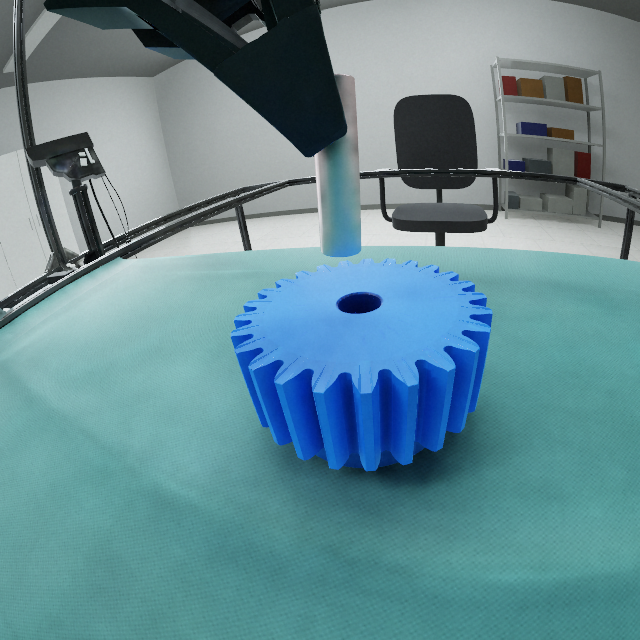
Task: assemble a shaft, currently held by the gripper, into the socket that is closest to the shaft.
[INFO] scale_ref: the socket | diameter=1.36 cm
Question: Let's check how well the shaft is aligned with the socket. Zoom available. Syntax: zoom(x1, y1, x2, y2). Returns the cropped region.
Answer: zoom(240, 90, 490, 340)
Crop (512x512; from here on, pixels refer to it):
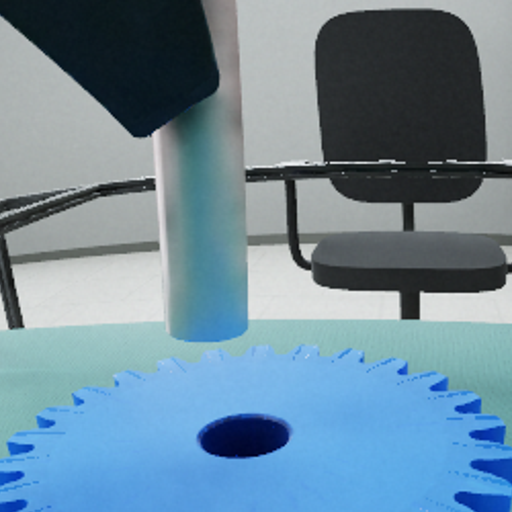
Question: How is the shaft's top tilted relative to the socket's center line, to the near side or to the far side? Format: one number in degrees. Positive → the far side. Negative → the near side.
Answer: -1
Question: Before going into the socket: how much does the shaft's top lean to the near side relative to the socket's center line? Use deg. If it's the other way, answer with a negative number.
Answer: 1
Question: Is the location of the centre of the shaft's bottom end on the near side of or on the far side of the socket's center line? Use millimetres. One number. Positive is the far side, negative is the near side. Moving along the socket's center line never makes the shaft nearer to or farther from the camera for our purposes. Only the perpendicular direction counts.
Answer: 2.0
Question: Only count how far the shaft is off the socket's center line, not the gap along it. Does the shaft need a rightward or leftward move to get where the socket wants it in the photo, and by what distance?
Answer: Rightward, 3.8 mm
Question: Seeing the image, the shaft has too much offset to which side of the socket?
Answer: The left
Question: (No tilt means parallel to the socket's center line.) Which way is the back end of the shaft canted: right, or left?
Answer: It's canted right.
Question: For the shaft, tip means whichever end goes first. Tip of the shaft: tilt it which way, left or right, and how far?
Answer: 5° to the right
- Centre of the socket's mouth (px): (244, 434)
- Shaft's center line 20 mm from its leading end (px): (200, 191)
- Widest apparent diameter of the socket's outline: 89 px
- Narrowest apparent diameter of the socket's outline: 41 px
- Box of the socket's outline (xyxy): [200, 414, 289, 456]
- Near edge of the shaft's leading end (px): (207, 343)
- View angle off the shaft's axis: 71°
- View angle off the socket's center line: 63°
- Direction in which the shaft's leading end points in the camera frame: [0.06, 0.86, 0.51]
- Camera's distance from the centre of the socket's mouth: 10.1 cm
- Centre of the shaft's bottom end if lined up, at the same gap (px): (234, 331)
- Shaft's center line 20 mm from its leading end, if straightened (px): (189, 192)
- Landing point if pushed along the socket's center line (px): (219, 431)
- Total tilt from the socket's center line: 5°
